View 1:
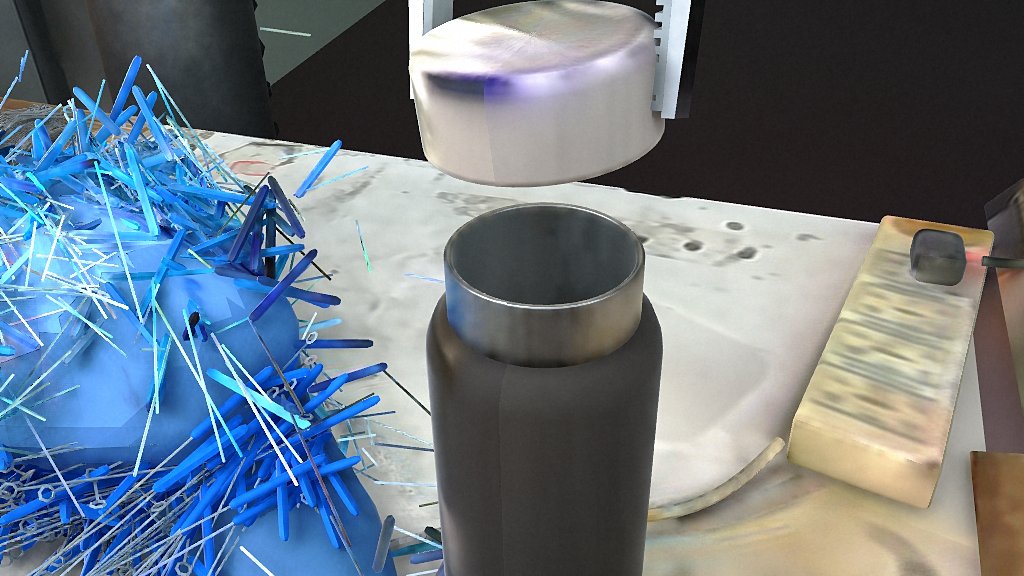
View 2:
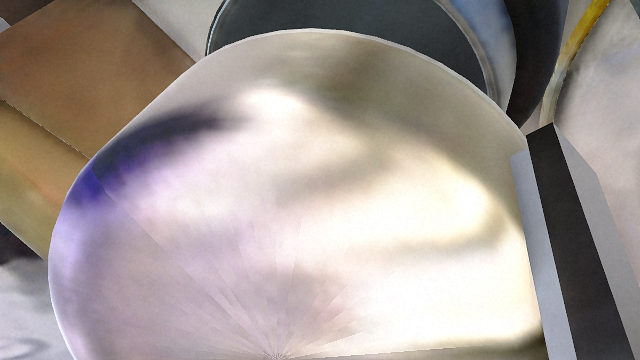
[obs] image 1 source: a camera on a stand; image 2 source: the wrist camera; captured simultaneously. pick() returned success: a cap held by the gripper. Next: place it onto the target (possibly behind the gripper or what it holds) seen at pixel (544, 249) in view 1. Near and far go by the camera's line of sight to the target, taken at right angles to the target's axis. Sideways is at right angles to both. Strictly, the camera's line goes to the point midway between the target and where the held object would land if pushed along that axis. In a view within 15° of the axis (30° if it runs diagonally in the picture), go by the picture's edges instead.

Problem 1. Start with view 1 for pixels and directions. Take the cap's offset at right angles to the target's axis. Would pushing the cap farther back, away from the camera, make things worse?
Yes

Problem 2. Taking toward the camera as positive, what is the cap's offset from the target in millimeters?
-9.7 mm

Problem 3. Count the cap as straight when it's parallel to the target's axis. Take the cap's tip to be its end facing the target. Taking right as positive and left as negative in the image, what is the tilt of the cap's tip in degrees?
5°

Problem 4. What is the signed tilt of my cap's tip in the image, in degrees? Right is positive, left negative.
5°

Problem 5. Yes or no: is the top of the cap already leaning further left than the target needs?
yes
